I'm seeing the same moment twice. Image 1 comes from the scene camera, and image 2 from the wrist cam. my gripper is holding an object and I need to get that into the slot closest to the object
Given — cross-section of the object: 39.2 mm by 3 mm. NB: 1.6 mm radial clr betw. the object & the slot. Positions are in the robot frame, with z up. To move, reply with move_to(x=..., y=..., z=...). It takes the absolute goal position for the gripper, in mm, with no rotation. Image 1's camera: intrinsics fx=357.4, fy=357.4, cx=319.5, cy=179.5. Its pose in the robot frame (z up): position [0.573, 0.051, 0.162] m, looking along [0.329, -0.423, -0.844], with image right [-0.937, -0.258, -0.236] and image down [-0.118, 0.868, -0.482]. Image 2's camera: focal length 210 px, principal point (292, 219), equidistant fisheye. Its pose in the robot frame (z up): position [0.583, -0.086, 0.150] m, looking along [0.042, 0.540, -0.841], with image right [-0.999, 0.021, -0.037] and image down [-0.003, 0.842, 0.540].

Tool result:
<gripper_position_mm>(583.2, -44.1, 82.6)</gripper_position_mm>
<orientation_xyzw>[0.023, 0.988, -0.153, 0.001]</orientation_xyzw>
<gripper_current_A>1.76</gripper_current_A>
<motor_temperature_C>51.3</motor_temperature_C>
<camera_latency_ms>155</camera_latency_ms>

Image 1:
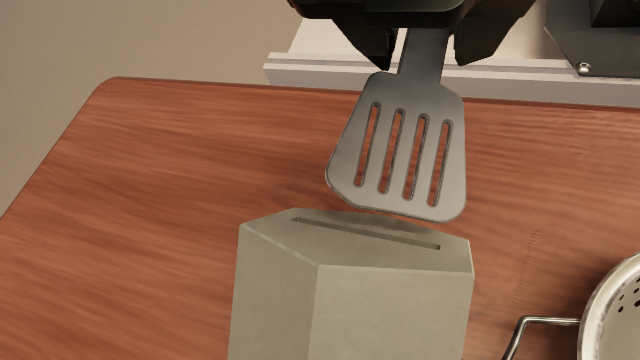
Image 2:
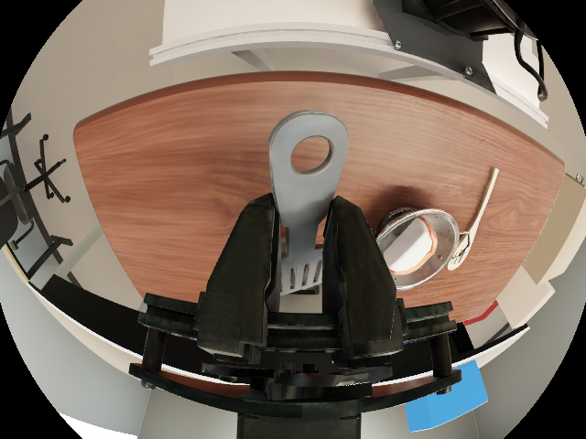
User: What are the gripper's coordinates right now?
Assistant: (583.2, -44.1, 82.6)
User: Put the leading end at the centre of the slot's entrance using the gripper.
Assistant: move_to(x=590.4, y=-39.7, z=78.9)
